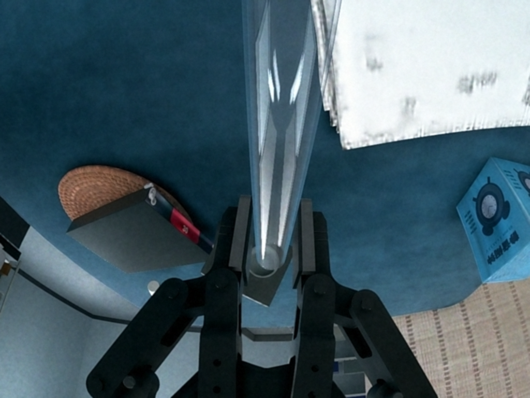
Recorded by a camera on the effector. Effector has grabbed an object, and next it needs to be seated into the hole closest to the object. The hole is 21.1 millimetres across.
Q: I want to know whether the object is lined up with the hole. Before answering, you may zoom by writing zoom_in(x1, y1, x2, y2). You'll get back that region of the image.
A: zoom_in(210, 190, 310, 290)
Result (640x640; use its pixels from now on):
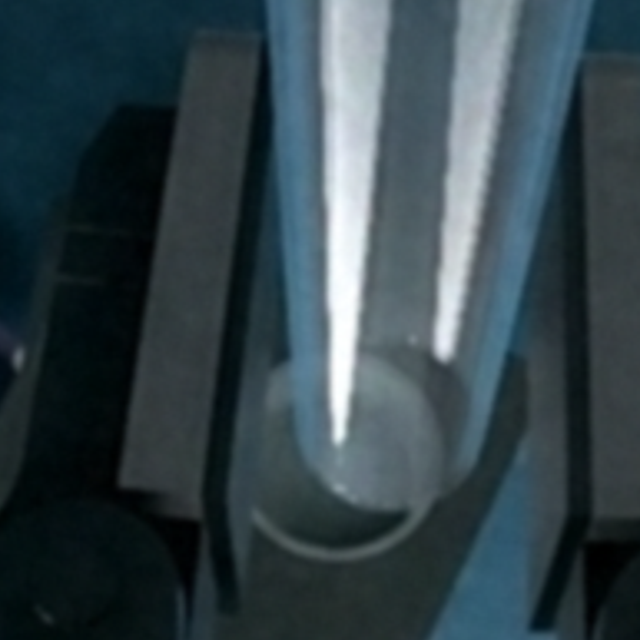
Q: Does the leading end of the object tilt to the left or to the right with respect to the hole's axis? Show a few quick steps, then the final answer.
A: Leading end at (390, 423)
50 mm back along its center line: (407, 232)
If it were straight, that would be at (439, 311)
The difference has a component of 30.5 px to the left
At about 12.68 px/mm, that's 30.5 / 12.68 = 2.4 mm
Its rear end leans asin(2.4 / 50) = 3° that way, so its leading end points to the right
Answer: right
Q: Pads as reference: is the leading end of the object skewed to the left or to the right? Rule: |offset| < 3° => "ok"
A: ok
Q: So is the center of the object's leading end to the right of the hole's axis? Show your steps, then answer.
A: Leading end at (390, 423), hole at (336, 454)
Gap along the axis ≈ 8.0 mm
Pushed straight in, it lands at (384, 435)
Its miss has a component of 48.0 px to the right
Scale that way ≈ 9.13 px/mm
Offset = 48.0 / 9.13 = 5.3 mm
Answer: yes
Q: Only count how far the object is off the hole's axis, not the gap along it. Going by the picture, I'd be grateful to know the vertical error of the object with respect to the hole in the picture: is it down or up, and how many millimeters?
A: Up, 2.1 mm
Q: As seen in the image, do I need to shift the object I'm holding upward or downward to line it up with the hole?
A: downward
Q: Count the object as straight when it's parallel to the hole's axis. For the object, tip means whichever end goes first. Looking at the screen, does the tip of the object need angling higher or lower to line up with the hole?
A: Higher
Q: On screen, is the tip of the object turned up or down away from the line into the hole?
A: down
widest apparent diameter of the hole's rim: 193 px
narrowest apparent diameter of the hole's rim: 188 px
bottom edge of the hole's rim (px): (336, 549)
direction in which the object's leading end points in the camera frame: [-0.01, 0.49, 0.87]
